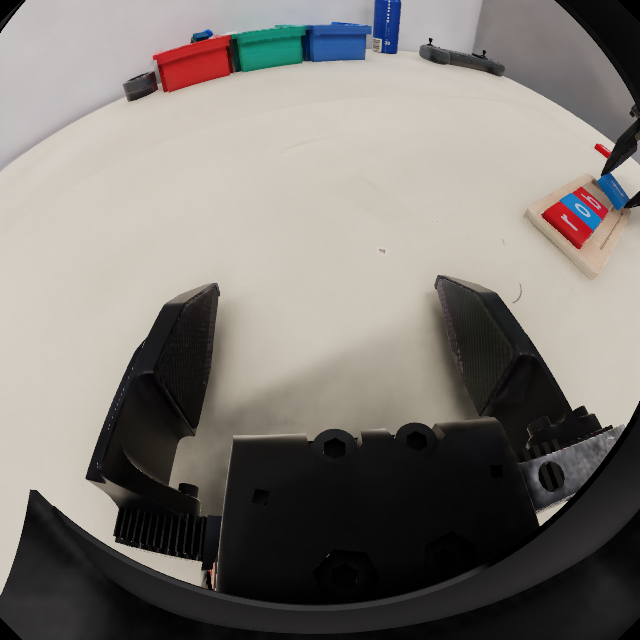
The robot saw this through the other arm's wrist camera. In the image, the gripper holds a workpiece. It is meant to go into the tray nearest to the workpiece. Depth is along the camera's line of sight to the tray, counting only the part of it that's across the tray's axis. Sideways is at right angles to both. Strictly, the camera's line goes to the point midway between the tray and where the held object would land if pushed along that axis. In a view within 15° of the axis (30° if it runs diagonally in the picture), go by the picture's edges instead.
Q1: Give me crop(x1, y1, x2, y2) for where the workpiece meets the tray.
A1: crop(540, 160, 640, 260)
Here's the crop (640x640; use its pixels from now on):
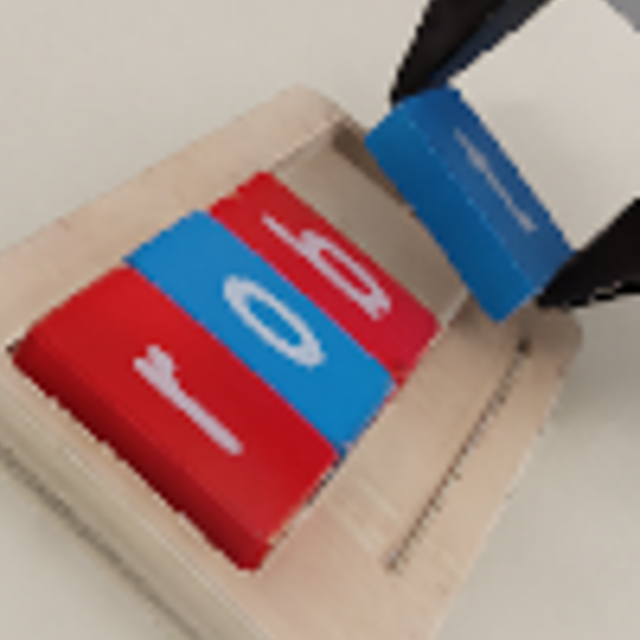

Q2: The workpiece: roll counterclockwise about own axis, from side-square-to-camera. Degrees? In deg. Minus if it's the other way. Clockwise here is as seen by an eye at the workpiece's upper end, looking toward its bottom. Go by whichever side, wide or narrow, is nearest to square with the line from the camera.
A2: -3

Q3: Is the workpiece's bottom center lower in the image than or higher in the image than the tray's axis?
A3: lower

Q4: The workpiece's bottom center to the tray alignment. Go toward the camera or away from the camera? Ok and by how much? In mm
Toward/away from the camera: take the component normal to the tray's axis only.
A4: Hard to tell from this view: somewhere between 17 mm toward and 1 mm toward. I'd look again from closer, or from another side.

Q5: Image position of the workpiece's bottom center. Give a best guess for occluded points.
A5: (455,216)

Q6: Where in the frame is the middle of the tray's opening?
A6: (381,221)

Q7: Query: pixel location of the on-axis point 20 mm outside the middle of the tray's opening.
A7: (442,117)

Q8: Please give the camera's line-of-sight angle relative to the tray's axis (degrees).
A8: 74

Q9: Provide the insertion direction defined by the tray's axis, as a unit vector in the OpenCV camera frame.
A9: [0.02, 0.52, 0.85]

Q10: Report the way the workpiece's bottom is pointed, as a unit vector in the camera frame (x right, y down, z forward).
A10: [-0.06, 0.31, 0.95]

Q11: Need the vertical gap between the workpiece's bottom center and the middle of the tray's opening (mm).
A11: 8

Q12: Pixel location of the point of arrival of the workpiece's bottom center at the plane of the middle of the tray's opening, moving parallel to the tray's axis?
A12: (430,255)
